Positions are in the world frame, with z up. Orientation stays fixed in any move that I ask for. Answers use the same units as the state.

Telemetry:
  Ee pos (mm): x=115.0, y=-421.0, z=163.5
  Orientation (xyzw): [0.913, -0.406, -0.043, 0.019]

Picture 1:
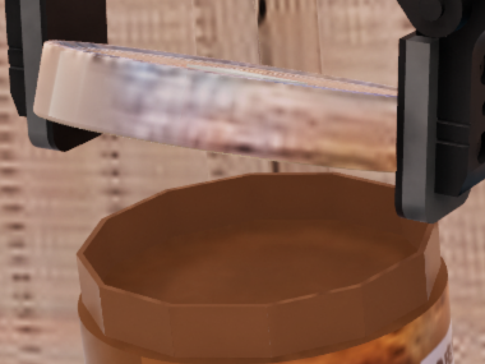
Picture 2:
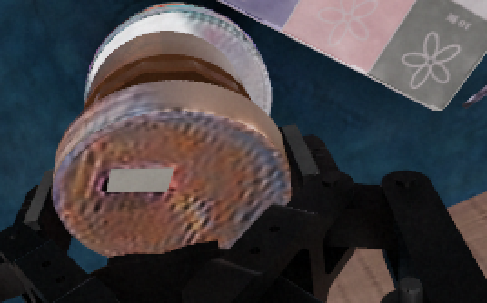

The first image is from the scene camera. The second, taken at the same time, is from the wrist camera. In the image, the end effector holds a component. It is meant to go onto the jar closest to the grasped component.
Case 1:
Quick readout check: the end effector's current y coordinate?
-421.0

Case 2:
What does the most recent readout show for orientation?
[0.913, -0.406, -0.043, 0.019]
